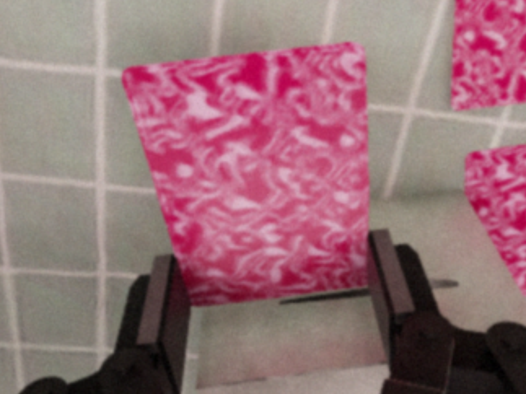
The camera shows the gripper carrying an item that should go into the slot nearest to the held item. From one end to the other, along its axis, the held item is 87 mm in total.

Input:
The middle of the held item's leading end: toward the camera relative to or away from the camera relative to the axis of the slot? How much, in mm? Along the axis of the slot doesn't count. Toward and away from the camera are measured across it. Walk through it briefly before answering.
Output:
Leading end at [280, 297], slot at [368, 290]
Gap along the axis ≈ 11.7 mm
Pushed straight in, it lands at [284, 323]
Its miss has a component of 24.7 px toward the camera
Scale that way ≈ 2.12 px/mm
Offset = 24.7 / 2.12 = 11.7 mm
Final answer: toward, 11.7 mm
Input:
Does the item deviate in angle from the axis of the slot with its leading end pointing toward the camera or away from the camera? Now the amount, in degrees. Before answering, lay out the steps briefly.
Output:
If it were straight, the item would be seen about 46° from end-on
It's seen about 39° from end-on
Its tail end leans 46 - 39 = 7° toward the camera, so its leading end points away from the camera
Final answer: away, 7°
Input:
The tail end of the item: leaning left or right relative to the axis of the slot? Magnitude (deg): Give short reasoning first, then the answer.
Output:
Leading end at [280, 297]
50 mm back along its center line: [262, 178]
If it were straight, that would be at [259, 164]
The difference has a component of 2.9 px right
At about 3.7 px/mm, that's 2.9 / 3.7 = 0.8 mm
Its tail end leans asin(0.8 / 50) = 1° that way, so its leading end points left
Final answer: right, 1°
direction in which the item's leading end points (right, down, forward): [0.07, 0.75, 0.65]
